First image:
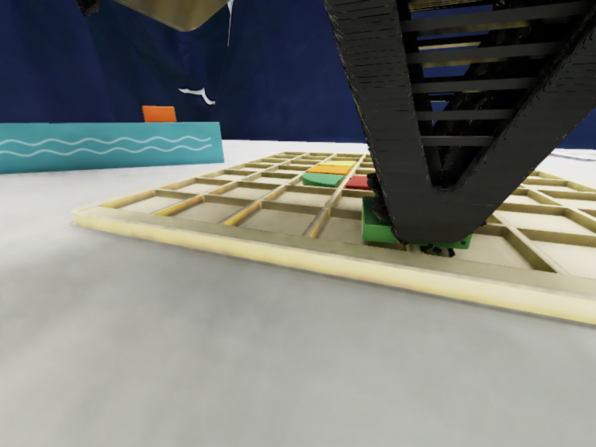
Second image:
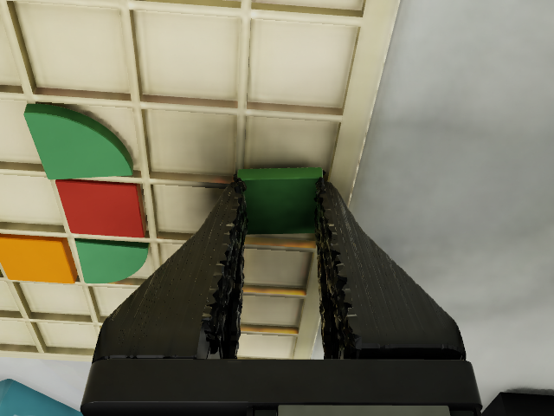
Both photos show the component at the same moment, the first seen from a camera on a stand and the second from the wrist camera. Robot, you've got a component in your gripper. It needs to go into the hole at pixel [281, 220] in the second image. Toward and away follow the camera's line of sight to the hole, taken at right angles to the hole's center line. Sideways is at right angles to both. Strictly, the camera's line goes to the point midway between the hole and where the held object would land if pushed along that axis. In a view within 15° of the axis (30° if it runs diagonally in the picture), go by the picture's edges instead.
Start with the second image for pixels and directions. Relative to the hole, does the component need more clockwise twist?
Yes.
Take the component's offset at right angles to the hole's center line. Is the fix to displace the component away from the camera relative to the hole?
Yes
